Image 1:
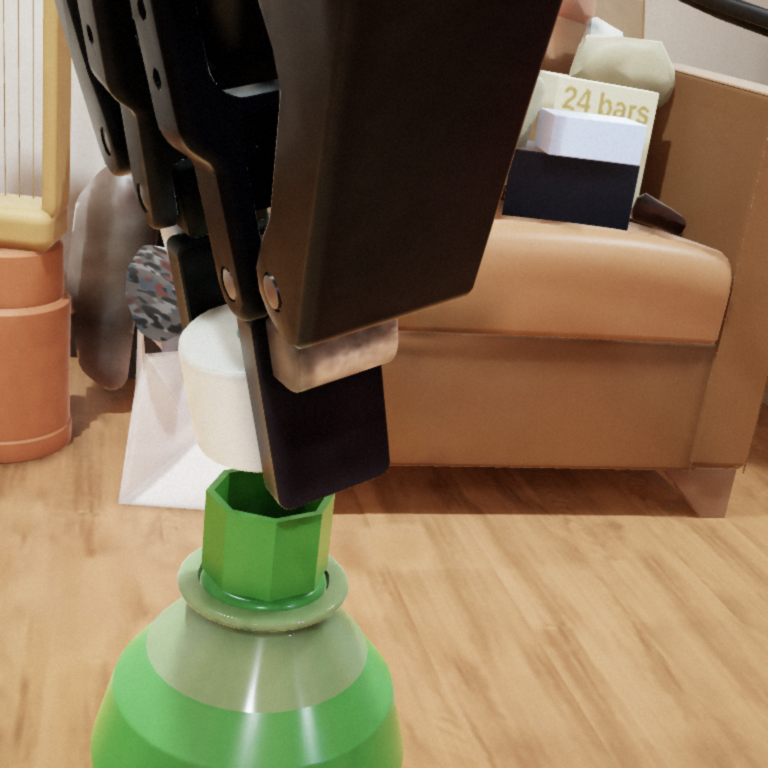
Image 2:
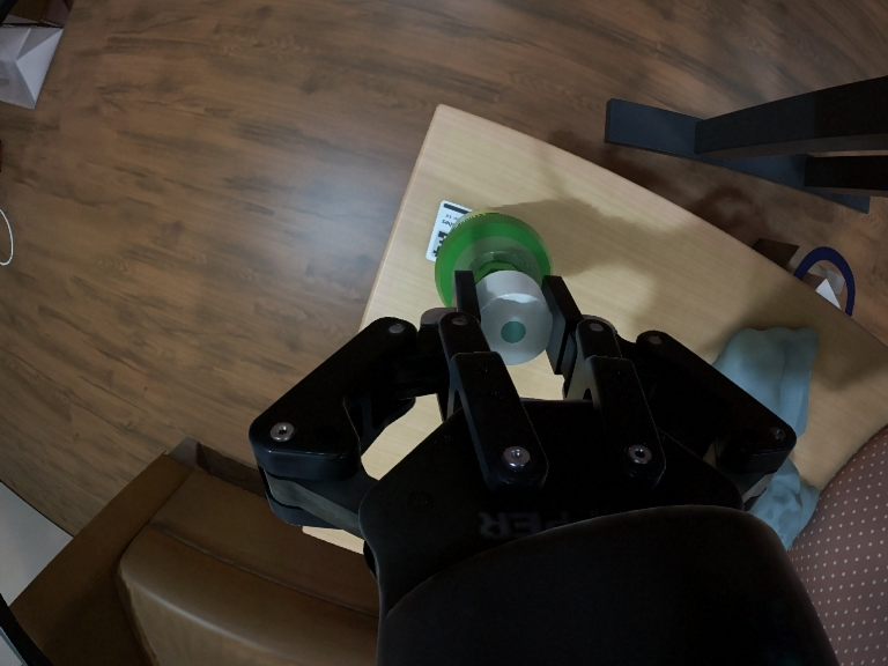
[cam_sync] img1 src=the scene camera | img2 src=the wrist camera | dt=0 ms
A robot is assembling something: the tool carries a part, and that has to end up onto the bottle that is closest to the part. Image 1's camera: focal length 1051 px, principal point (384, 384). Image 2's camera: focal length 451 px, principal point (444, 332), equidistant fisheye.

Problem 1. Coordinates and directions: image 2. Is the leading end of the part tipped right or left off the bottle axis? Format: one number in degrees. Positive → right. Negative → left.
-3.9

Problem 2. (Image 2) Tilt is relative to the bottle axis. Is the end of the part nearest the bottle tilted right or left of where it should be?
left

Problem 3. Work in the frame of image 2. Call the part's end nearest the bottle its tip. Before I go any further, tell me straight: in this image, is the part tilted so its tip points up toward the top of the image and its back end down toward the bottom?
Yes

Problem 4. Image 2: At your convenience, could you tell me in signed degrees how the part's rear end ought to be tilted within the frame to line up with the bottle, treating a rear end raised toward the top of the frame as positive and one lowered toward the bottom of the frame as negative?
+14.9°

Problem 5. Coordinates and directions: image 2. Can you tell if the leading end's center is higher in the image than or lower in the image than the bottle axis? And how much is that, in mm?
0.4 mm lower

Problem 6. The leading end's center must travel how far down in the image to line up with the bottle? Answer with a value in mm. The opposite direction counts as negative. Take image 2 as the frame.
-0.4

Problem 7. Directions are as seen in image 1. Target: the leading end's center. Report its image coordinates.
(276, 426)

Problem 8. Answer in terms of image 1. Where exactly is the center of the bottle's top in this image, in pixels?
(271, 491)

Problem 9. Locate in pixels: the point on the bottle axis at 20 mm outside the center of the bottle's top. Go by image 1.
(279, 394)

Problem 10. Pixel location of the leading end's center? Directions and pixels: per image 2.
(505, 304)

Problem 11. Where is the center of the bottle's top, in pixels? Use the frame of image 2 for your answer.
(501, 295)

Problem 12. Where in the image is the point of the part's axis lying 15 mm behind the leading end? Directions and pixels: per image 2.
(511, 324)

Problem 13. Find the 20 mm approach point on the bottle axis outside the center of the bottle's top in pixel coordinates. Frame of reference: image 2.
(505, 307)

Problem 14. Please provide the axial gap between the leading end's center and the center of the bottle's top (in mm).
13.8

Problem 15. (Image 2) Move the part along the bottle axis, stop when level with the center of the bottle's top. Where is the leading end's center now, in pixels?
(502, 296)

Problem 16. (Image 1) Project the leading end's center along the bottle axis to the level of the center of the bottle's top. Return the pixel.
(270, 492)
